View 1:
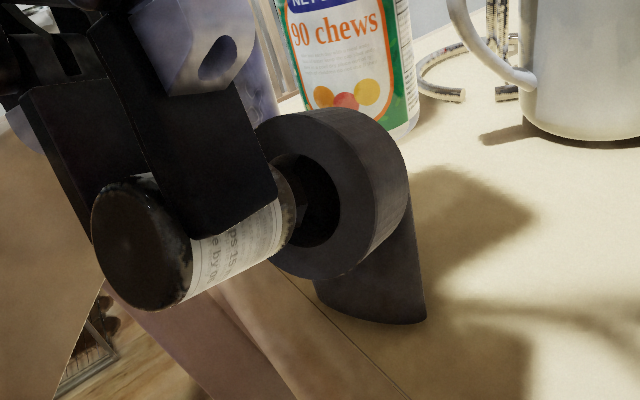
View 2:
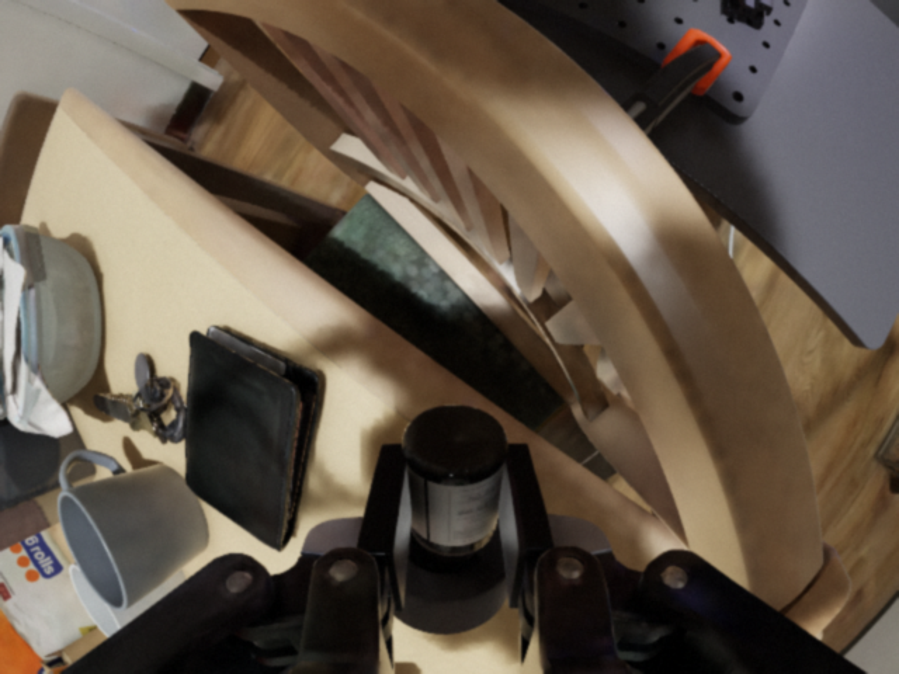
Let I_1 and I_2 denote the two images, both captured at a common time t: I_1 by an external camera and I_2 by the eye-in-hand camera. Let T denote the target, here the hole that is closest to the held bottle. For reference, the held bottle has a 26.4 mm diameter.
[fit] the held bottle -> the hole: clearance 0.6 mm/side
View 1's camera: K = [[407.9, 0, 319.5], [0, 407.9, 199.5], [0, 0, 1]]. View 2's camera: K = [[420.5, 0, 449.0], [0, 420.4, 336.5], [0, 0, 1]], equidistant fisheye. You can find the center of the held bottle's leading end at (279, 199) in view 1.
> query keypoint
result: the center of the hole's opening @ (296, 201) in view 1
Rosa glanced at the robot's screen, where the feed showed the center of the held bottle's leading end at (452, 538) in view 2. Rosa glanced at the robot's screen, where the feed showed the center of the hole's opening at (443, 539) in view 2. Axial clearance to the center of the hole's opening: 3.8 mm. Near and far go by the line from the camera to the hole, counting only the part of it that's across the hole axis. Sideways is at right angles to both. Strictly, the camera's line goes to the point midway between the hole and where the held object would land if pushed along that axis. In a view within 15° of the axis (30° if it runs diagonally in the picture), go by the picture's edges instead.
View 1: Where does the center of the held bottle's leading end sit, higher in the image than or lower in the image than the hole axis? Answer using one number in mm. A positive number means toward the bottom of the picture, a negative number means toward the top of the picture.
-2.7
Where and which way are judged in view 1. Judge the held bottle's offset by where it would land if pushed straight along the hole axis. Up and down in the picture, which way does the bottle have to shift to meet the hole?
Down
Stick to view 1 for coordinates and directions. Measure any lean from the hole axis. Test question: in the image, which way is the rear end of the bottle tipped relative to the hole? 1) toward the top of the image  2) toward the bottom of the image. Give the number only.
1
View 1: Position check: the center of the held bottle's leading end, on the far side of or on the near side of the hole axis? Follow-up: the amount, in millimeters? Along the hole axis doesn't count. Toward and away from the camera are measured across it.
Far side, 2.2 mm
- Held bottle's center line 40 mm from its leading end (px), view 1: (155, 240)
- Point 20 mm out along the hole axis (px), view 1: (251, 224)
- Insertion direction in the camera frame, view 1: [0.51, -0.27, 0.82]
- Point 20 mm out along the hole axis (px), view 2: (444, 499)
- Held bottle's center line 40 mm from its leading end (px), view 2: (454, 452)
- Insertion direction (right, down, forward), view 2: [-0.01, 0.90, 0.43]
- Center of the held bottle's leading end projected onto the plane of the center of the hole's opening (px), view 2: (451, 545)
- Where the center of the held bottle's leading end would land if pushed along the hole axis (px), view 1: (287, 195)
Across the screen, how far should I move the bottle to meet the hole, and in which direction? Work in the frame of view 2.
2.6 mm to the left
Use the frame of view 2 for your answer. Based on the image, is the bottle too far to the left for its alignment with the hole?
No
